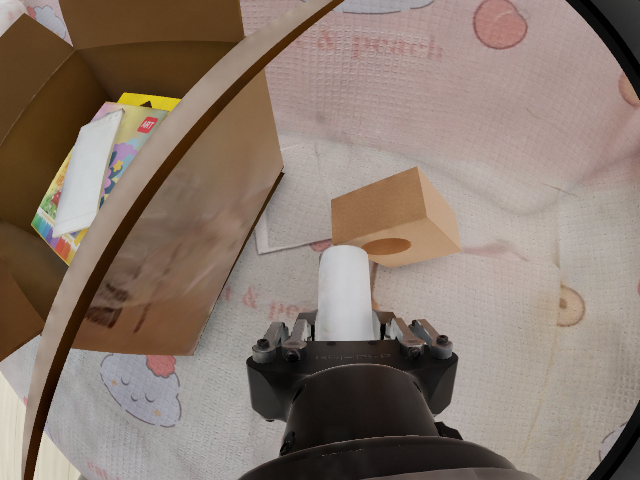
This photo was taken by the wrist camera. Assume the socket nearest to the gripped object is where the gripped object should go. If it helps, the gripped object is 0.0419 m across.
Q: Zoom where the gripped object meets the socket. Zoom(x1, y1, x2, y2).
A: zoom(260, 190, 460, 390)
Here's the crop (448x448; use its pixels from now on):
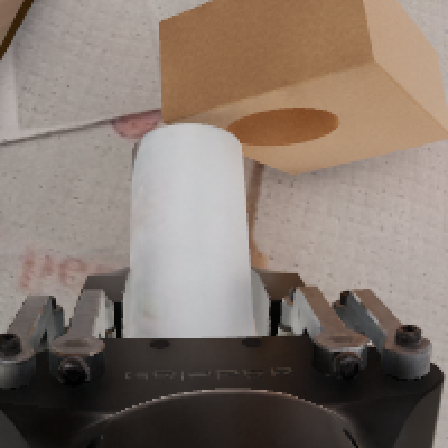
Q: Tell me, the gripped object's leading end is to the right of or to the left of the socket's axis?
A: left
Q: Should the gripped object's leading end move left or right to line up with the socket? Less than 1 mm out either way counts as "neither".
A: right
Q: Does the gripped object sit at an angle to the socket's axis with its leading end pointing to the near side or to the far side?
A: far side
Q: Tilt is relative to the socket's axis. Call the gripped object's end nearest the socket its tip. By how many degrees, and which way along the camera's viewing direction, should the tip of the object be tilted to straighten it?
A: 12° toward the camera
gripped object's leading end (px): (187, 152)
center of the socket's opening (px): (283, 128)
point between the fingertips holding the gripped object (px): (189, 273)
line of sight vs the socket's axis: 72°
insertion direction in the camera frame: [-0.02, -0.94, 0.35]
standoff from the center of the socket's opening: 7.6 mm
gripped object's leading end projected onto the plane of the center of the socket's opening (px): (186, 133)
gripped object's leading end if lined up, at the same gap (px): (284, 147)
